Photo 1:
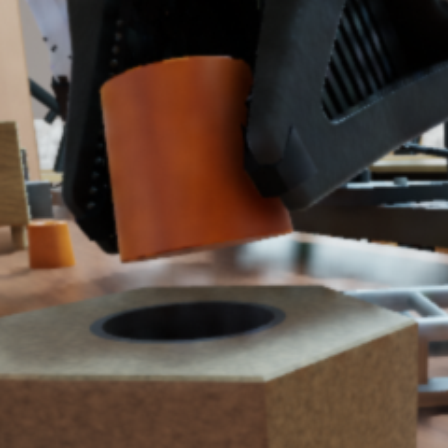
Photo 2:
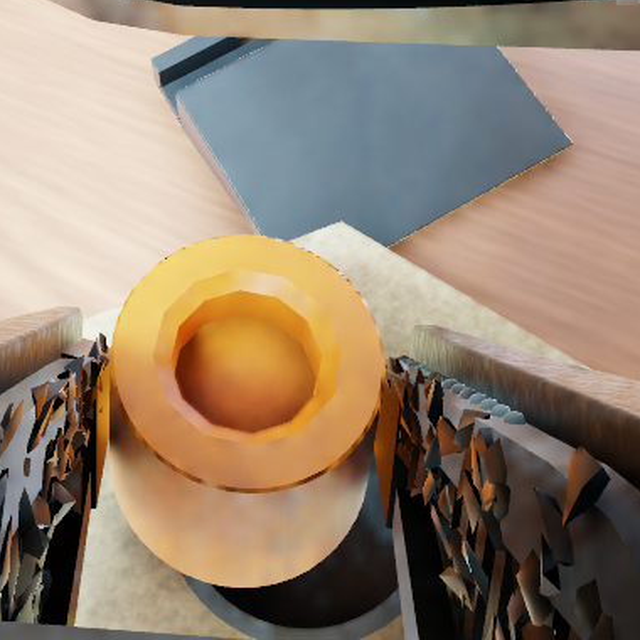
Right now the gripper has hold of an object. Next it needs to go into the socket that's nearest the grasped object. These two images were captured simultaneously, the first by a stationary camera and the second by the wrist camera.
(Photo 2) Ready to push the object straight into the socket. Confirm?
No. Swing the object's rear end 9 degrees left and 7 degrees away from the camera, pivoting on its bottom. Shift the object 5.2 mm right and 2.7 mm towards the camera. Then guide it straight in.
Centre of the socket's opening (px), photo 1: (188, 319)
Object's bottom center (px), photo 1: (207, 247)
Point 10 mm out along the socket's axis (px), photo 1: (184, 264)
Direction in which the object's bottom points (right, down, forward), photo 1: [0.18, 0.97, 0.15]
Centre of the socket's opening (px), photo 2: (300, 492)
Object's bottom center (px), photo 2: (237, 448)
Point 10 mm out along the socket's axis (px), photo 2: (291, 463)
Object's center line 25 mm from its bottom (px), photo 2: (245, 364)
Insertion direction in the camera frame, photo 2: [0.22, 0.61, 0.76]
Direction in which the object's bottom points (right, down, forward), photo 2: [0.04, 0.57, 0.82]
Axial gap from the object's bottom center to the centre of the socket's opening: 13.2 mm
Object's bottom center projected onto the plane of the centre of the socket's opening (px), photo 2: (254, 486)
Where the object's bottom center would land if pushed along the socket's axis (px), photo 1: (213, 322)
